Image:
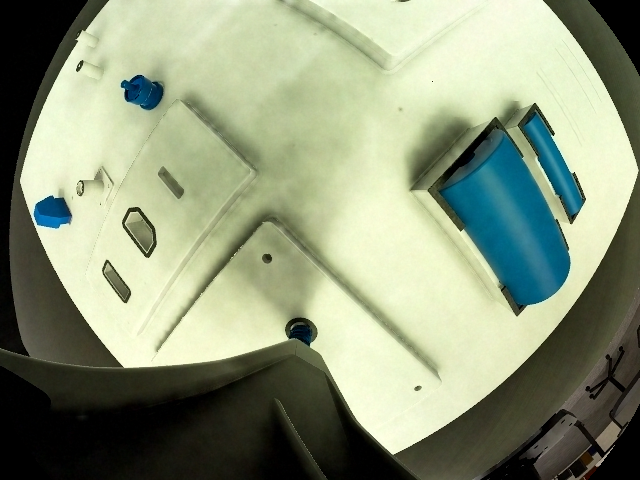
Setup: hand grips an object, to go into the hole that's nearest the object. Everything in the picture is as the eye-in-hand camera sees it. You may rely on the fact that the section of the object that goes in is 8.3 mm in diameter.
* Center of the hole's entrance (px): (301, 331)

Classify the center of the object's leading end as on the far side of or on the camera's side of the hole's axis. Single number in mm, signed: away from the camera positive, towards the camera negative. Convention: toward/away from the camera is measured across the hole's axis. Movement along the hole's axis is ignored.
0.0
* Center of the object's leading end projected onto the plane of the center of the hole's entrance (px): (301, 331)
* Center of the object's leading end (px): (301, 333)
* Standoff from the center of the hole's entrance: 1.3 mm
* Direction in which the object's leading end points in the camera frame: [0.04, -0.13, 0.99]
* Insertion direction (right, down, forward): [0.07, -0.18, 0.98]
